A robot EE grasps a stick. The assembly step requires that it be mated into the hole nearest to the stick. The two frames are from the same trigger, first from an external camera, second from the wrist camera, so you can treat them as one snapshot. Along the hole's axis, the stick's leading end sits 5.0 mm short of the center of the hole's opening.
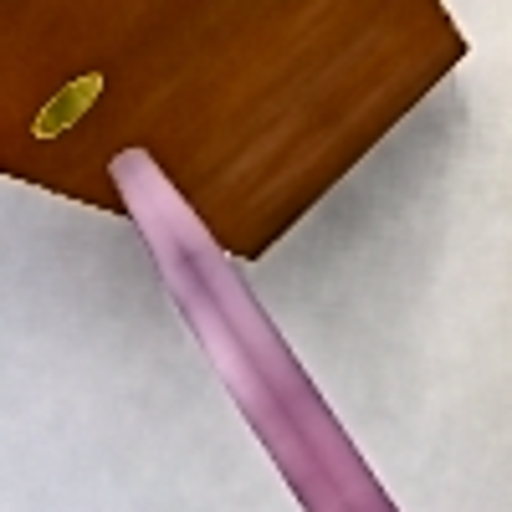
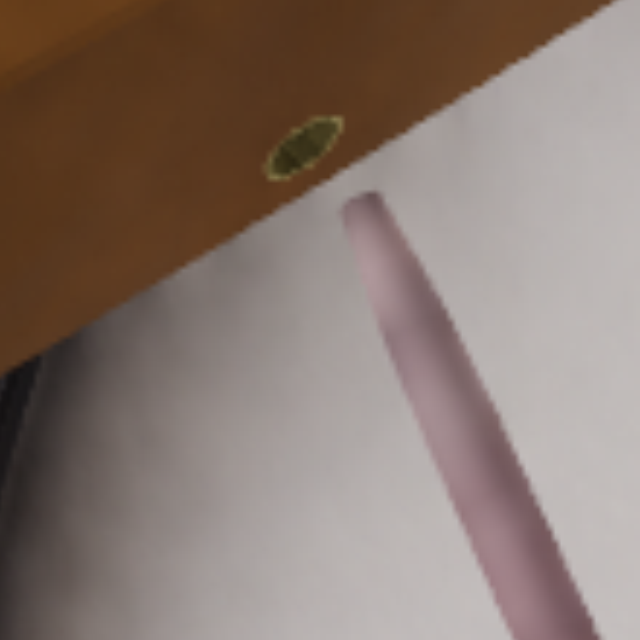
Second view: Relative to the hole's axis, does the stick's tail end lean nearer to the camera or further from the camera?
Further
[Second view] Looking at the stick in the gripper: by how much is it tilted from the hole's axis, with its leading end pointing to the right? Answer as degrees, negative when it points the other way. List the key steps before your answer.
Leading end at [359, 201]
20 mm back along its center line: [500, 515]
If it were straight, that would be at [574, 464]
The difference has a component of 90.2 px to the left
At about 18.35 px/mm, that's 90.2 / 18.35 = 4.9 mm
Its tail end leans asin(4.9 / 20) = 14° that way, so its leading end points to the right
Answer: 14
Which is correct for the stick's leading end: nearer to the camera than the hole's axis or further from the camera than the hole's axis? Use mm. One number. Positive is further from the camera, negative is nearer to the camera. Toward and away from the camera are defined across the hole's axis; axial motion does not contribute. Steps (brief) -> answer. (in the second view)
The second view: leading end at [359, 201], hole at [303, 148]
The first view: leading end at [127, 160], hole at [68, 106]
Let g be the gap along the axis, d the offset away from the second view's camera, and s the offset to the right in the second view
s ≈ 0.6 mm
In the second view it looks 4.5 mm out along the axis: 0.92 g + 0.4 d = 4.5
In the first view it looks 0.5 mm across the axis (right is positive): -0.89 d + 0.45 s = 0.5
Solving: g = 5.0 mm, d = -0.3 mm
Answer: -0.3
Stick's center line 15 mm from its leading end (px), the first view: [251, 358]
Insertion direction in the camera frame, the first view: [-0.70, -0.67, 0.24]
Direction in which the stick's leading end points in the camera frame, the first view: [-0.56, -0.69, 0.46]
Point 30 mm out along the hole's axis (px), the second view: [624, 540]
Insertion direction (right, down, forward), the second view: [-0.56, -0.65, 0.51]
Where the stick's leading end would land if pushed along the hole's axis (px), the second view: [310, 140]
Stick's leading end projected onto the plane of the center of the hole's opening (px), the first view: [75, 102]
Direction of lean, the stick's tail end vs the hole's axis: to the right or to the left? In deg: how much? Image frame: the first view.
9° left
